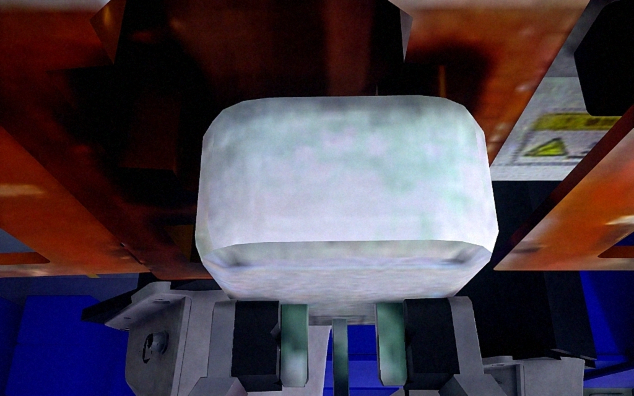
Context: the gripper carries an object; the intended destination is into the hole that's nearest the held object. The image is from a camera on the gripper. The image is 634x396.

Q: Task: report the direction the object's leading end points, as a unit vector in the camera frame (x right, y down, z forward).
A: [-0.01, -0.92, 0.39]

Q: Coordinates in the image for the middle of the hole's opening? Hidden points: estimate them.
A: (269, 125)

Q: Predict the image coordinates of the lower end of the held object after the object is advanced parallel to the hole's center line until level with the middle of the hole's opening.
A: (338, 134)

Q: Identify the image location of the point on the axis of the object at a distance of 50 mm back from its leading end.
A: (344, 389)

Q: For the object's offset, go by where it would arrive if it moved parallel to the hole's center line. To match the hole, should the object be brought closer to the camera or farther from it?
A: Closer

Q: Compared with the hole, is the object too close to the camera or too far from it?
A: Too far

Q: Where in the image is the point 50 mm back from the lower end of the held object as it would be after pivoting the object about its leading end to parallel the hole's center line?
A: (342, 389)

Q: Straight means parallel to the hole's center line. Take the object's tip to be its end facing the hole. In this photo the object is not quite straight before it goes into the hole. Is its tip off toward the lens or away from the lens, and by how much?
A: Toward the lens, 2°

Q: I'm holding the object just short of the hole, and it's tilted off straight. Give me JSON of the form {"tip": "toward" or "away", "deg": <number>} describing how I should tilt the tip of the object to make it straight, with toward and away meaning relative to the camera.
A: {"tip": "away", "deg": 2}

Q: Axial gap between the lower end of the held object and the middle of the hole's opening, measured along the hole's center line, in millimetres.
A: 12.2 mm

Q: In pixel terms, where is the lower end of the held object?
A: (338, 176)

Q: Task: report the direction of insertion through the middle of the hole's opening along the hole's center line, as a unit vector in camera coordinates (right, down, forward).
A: [0.00, -0.91, 0.41]
